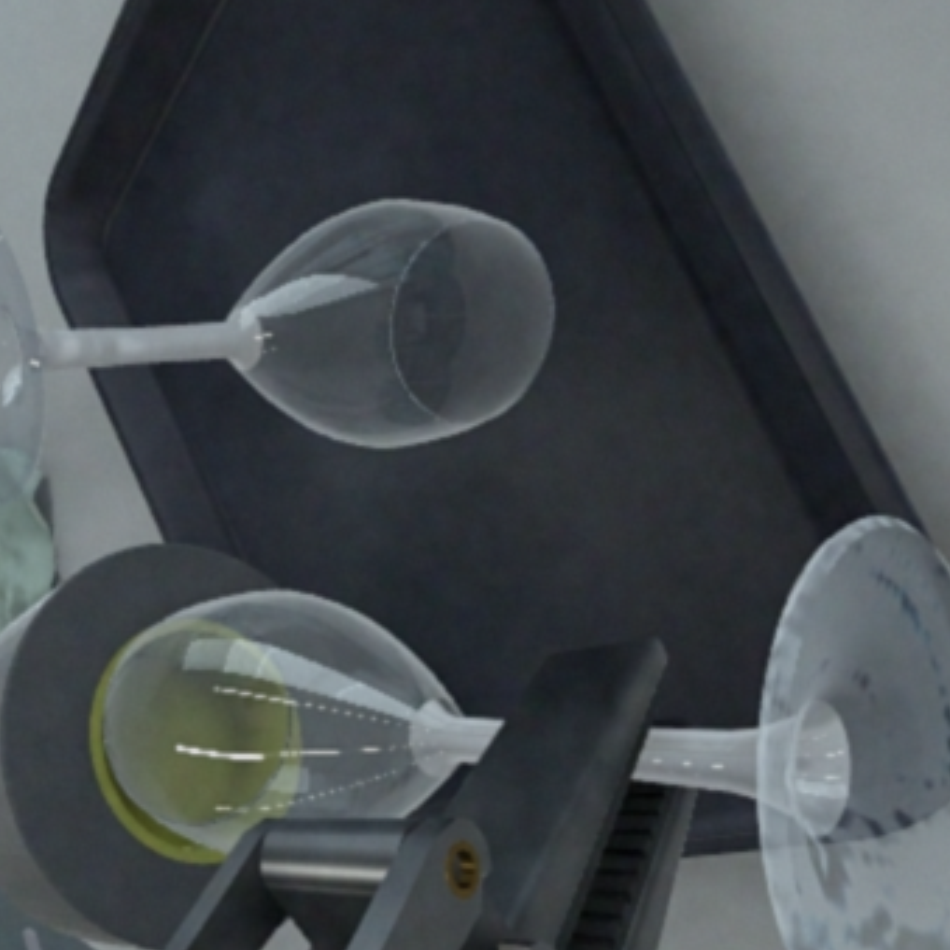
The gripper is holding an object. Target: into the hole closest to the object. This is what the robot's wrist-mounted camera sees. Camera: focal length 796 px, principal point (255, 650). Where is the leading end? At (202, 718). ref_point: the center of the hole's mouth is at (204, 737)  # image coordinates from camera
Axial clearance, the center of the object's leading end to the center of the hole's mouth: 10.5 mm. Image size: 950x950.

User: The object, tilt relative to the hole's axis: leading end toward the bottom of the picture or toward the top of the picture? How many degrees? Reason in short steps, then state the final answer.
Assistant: Leading end at (202, 718)
50 mm back along its center line: (286, 725)
If it were straight, that would be at (292, 691)
The difference has a component of 31.0 px toward the bottom of the picture
At about 3.54 px/mm, that's 31.0 / 3.54 = 8.8 mm
Its back end leans asin(8.8 / 50) = 10° that way, so its leading end points toward the top of the picture
So: 10° up

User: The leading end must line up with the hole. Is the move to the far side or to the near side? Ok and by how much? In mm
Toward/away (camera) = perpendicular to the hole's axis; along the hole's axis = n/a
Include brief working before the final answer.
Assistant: Leading end at (202, 718), hole at (204, 737)
Gap along the axis ≈ 10.5 mm
Pushed straight in, it lands at (186, 723)
Its miss has a component of 13.5 px to the near side
Scale that way ≈ 2.47 px/mm
Offset = 13.5 / 2.47 = 5.5 mm
So: 5.5 mm to the far side

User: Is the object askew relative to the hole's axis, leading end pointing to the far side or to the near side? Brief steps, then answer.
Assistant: Leading end at (202, 718)
50 mm back along its center line: (286, 725)
If it were straight, that would be at (292, 691)
The difference has a component of 12.5 px to the near side
At about 2.77 px/mm, that's 12.5 / 2.77 = 4.5 mm
Its back end leans asin(4.5 / 50) = 5° that way, so its leading end points to the far side
So: far side

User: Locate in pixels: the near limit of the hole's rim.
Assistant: (105, 766)

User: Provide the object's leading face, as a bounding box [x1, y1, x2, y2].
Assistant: [102, 613, 289, 825]

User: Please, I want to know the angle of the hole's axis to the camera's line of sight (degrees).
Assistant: 32
